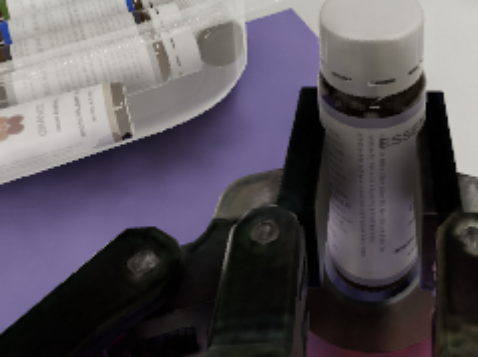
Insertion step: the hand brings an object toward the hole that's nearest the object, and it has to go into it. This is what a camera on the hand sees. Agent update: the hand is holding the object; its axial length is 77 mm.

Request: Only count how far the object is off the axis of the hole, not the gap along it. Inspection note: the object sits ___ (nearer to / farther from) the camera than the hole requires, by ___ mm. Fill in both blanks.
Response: Nearer to, 1.7 mm

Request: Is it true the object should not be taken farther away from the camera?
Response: No
